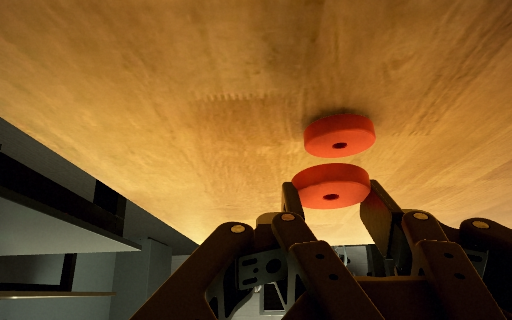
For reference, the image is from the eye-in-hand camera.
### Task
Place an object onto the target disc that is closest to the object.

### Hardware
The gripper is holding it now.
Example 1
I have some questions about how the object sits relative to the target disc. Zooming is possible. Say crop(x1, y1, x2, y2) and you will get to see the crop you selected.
crop(240, 60, 410, 230)
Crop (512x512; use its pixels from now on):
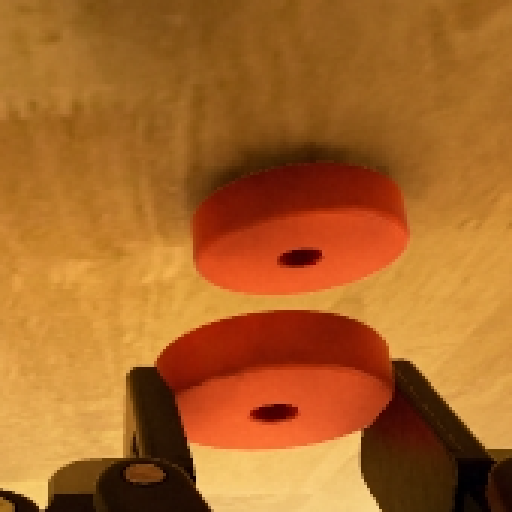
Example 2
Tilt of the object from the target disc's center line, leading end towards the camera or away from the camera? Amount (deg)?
6.1° away
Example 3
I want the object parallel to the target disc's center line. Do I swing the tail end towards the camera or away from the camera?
away
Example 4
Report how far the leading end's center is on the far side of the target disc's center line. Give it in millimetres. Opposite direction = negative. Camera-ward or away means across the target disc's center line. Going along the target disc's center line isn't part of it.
-9
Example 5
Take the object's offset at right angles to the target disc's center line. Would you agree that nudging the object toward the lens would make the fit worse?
Yes
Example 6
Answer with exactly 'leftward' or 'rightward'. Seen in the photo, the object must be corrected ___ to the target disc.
rightward
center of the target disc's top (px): (300, 258)
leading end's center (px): (267, 358)
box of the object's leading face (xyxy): [153, 306, 386, 402]
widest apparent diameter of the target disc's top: 216 px
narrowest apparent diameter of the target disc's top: 82 px
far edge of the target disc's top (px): (303, 296)
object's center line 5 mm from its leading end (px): (271, 387)
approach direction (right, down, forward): [-0.03, -0.93, 0.37]
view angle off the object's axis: 66.3°
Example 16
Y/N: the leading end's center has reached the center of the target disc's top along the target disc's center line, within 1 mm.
no
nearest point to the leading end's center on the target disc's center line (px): (315, 370)
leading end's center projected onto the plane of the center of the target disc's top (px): (253, 243)
